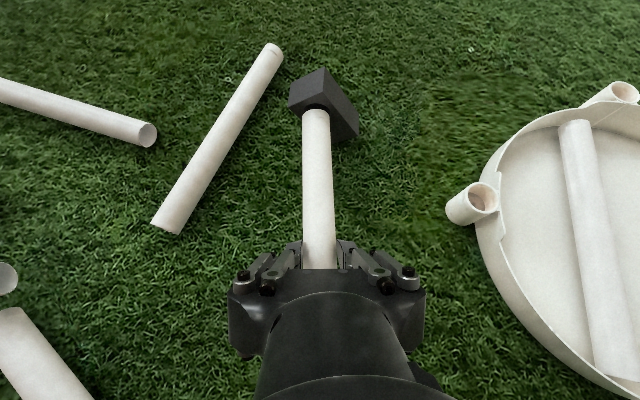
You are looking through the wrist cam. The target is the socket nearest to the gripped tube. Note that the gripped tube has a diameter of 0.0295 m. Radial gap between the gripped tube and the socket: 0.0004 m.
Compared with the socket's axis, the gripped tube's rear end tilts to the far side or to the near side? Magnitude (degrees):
0°
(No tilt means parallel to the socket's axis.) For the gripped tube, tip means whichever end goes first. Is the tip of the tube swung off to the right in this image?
No.
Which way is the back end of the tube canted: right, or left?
It's canted right.
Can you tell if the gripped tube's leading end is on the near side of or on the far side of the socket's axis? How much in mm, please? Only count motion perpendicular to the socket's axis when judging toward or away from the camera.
far side, 2.7 mm
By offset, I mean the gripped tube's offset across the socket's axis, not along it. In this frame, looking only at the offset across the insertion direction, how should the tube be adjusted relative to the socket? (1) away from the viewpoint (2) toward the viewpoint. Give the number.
2
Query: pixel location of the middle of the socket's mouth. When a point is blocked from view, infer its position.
(316, 113)
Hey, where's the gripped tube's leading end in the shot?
(315, 118)
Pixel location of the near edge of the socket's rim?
(317, 103)
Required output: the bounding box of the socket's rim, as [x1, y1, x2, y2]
[302, 103, 330, 122]
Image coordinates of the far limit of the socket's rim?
(315, 122)
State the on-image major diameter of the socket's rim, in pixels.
28 px
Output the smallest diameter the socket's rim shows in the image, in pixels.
19 px
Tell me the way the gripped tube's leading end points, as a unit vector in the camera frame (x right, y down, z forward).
[-0.03, -0.93, 0.36]
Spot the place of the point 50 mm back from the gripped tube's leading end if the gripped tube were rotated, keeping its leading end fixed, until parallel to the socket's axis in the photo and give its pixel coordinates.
(312, 158)
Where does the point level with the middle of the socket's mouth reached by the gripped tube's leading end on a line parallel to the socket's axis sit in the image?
(316, 114)
